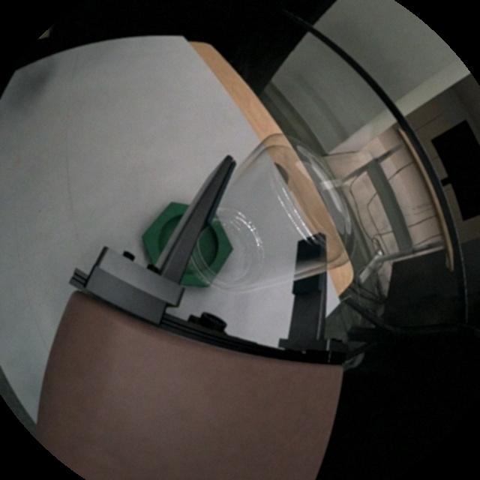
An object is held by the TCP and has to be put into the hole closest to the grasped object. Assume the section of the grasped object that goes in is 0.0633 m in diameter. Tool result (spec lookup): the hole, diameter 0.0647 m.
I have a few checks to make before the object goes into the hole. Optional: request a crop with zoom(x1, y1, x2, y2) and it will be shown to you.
zoom(60, 150, 350, 440)
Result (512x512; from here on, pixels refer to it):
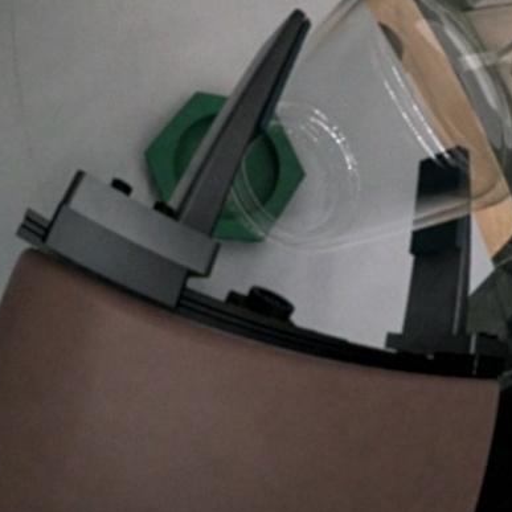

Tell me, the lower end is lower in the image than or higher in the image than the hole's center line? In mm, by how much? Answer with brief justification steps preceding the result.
Lower end at [278, 181], hole at [227, 164]
Gap along the axis ≈ 40.6 mm
Pushed straight in, it lands at [257, 195]
Its miss has a component of 28.0 px down in the image
Scale that way ≈ 1.67 px/mm
Offset = 28.0 / 1.67 = 16.8 mm
Answer: 16.8 mm lower

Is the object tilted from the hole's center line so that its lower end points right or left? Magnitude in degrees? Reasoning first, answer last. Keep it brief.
Lower end at [278, 181]
50 mm back along its center line: [346, 141]
If it were straight, that would be at [322, 154]
The difference has a component of 26.5 px right
At about 2.51 px/mm, that's 26.5 / 2.51 = 10.6 mm
Its rear end leans asin(10.6 / 50) = 12° that way, so its lower end points left
Answer: 12 deg left

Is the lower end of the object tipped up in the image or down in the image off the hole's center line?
Down

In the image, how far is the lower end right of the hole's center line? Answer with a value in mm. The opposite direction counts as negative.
19.0
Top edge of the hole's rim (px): [232, 112]
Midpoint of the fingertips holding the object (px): [377, 102]
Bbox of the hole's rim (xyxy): [173, 112, 280, 219]
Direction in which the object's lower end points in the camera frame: [-0.59, 0.35, 0.73]
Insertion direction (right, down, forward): [-0.41, 0.25, 0.88]
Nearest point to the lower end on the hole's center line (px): [242, 143]
